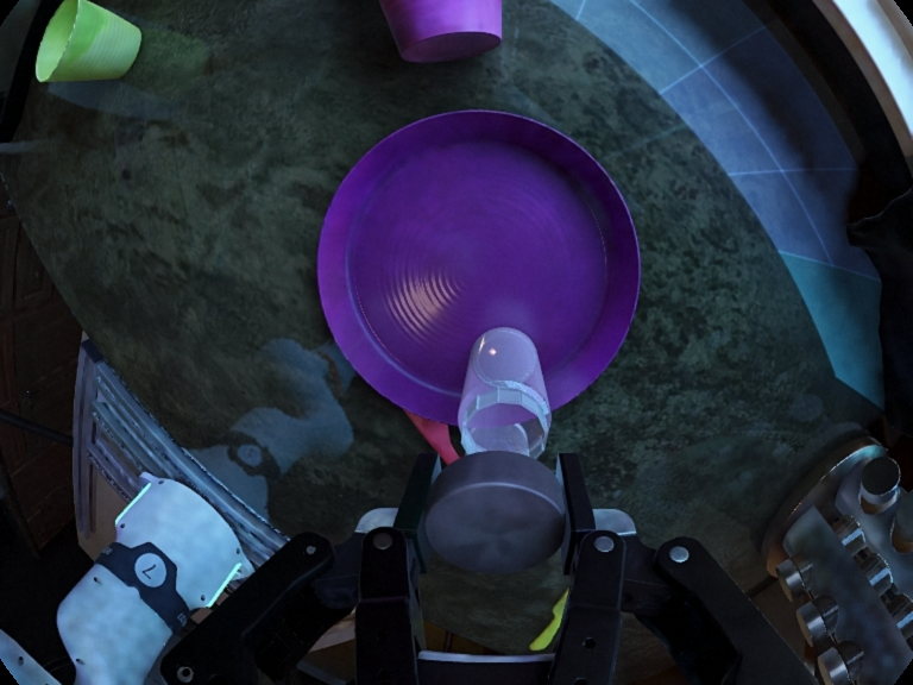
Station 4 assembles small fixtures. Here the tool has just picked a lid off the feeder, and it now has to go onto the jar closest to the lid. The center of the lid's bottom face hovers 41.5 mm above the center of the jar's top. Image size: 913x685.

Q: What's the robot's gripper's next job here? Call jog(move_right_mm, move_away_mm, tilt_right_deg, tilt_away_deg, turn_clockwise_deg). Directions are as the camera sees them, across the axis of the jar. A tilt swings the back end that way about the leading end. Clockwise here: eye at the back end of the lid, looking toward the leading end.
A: jog(2.3, 2.6, 1, -1, 0)
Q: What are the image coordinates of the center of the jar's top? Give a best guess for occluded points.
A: (504, 438)
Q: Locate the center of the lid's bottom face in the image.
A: (496, 501)
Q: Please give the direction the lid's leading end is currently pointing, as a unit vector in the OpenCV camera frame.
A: [0.12, -0.36, 0.93]
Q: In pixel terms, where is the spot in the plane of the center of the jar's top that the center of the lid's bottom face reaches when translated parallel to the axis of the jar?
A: (498, 432)
